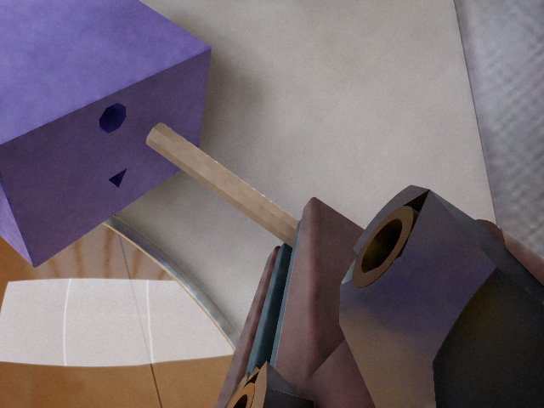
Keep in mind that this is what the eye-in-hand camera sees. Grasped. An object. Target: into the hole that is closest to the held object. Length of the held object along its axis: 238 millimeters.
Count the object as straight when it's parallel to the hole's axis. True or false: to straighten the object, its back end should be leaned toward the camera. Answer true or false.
true
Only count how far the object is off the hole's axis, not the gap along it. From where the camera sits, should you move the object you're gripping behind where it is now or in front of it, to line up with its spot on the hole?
Behind
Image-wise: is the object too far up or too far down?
Too far up
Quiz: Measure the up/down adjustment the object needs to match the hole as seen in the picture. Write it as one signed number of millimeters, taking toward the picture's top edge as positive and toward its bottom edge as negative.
-3.2 mm
